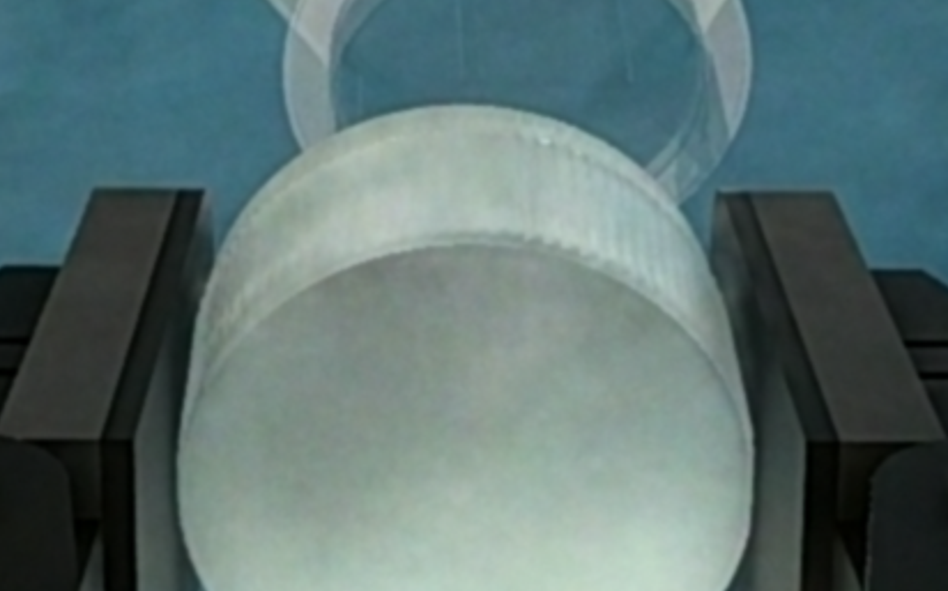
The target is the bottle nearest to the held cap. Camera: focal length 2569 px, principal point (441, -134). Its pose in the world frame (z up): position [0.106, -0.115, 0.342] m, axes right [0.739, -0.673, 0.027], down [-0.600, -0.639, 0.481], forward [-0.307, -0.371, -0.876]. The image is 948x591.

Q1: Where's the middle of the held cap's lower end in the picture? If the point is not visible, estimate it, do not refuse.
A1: (460, 335)
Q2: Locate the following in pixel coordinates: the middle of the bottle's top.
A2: (532, 232)
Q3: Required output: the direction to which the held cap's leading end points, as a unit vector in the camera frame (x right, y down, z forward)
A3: [-0.01, -0.35, 0.94]
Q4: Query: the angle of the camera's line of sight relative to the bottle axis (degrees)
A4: 37 degrees
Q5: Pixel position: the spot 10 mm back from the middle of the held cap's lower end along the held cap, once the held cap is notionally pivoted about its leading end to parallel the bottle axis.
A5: (466, 450)
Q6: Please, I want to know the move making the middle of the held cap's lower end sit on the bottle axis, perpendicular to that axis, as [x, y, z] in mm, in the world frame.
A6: [5.3, -0.9, 0.0]
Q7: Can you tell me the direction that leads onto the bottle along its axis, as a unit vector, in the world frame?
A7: [0.00, 0.00, -1.00]
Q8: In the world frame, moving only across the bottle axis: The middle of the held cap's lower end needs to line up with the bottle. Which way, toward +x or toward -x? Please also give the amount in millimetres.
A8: +x, 5.3 mm
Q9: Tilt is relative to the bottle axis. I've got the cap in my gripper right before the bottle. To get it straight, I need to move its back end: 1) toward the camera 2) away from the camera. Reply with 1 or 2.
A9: 2
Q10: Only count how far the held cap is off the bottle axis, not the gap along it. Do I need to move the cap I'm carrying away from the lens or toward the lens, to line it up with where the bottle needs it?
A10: I need to move it toward the lens.
